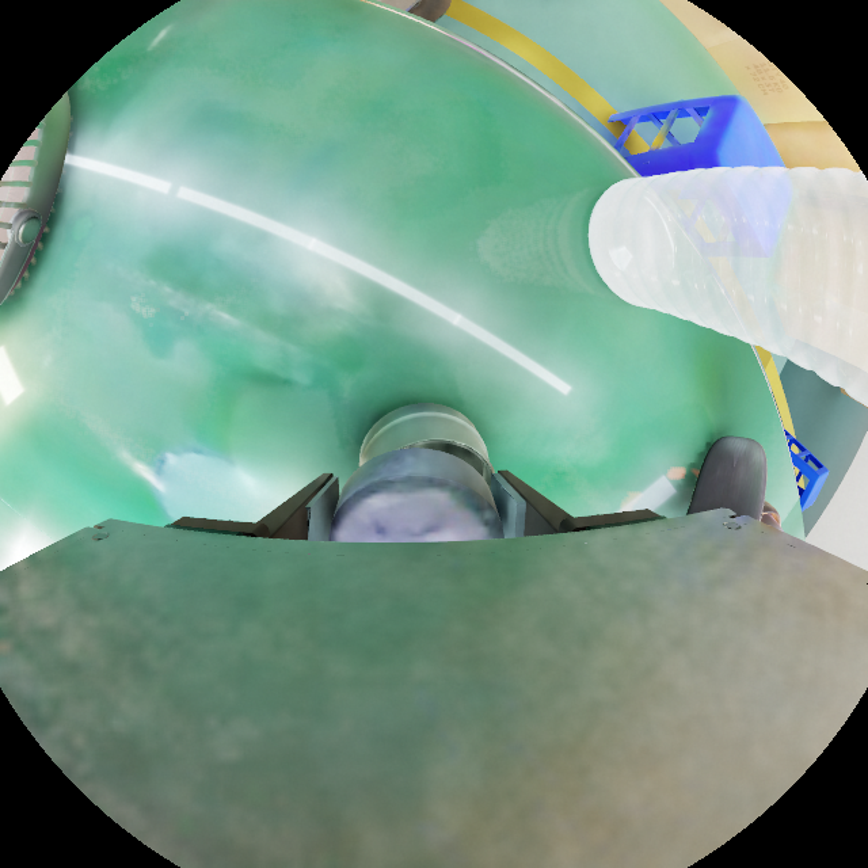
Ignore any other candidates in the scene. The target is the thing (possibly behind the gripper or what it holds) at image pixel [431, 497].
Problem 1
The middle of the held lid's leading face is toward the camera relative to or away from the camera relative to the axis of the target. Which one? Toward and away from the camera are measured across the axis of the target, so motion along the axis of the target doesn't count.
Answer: toward
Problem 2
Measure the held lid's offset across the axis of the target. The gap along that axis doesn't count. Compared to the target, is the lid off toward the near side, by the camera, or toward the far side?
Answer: Toward the near side, 2 mm.
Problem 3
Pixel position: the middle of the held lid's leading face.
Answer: [416, 518]
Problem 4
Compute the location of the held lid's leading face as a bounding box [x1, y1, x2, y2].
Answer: [338, 448, 494, 570]
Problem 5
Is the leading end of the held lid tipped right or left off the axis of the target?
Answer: right
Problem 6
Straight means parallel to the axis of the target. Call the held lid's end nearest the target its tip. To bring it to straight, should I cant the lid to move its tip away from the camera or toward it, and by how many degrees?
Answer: Tip toward the camera, 4°
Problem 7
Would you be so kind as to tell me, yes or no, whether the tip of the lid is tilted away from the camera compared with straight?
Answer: Yes
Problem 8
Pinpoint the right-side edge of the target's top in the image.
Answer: [497, 481]
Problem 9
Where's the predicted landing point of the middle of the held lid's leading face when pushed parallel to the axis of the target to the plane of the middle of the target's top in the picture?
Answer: [412, 498]
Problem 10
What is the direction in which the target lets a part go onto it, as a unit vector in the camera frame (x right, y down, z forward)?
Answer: [-0.17, -0.46, 0.87]
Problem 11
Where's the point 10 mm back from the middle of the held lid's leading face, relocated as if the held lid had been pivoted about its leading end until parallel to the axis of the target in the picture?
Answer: [419, 535]
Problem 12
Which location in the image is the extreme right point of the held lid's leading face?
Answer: [494, 505]
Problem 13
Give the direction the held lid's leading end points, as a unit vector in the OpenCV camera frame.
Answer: [-0.05, -0.42, 0.91]
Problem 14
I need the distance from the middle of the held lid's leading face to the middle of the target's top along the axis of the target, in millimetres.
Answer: 13 mm
